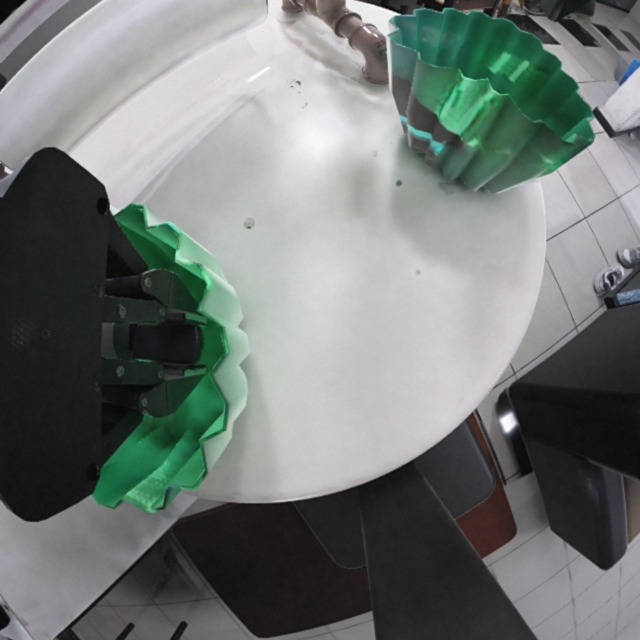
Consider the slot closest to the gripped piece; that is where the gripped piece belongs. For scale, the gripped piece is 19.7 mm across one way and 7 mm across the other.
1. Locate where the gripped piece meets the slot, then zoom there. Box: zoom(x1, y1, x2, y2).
zoom(110, 270, 270, 430)
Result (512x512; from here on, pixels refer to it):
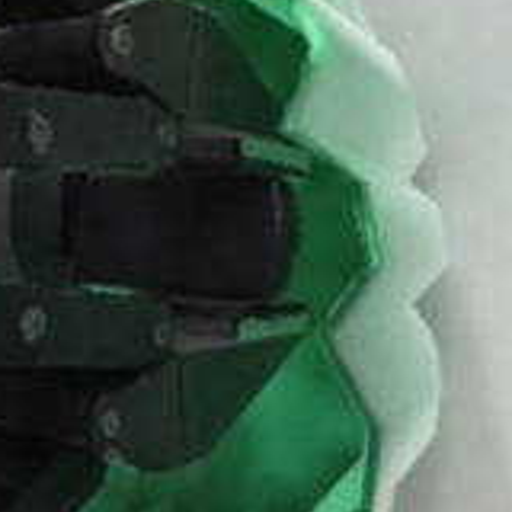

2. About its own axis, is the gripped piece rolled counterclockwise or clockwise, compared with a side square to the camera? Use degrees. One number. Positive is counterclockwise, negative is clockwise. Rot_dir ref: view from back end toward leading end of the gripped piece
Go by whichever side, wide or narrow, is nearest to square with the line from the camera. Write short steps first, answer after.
Across its leading end, its midline runs from (78, 285) to (98, 176)
Square to the camera, that would run from (86, 286) to (91, 174)
So it's rolled about 12° clockwise
Answer: -12

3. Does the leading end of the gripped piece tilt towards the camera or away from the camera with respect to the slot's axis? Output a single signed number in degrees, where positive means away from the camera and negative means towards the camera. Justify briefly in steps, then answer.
Leading end at (88, 230)
30 mm back along its center line: (216, 237)
If it were straight, that would be at (236, 239)
The difference has a component of 16.4 px towards the camera
At about 2.87 px/mm, that's 16.4 / 2.87 = 5.7 mm
Its back end leans asin(5.7 / 30) = 11° that way, so its leading end points away from the camera
Answer: +11

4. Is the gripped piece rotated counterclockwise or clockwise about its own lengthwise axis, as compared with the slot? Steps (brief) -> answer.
Across its leading end, its midline runs from (78, 285) to (98, 176)
Matched to the slot, that would run from (87, 286) to (90, 174)
So it's rolled about 13° clockwise
Answer: Clockwise
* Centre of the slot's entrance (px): (76, 203)
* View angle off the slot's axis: 54 deg
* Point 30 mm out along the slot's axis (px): (222, 211)
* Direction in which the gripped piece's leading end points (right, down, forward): [-0.97, 0.00, 0.24]
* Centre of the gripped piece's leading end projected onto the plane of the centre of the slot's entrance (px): (77, 229)
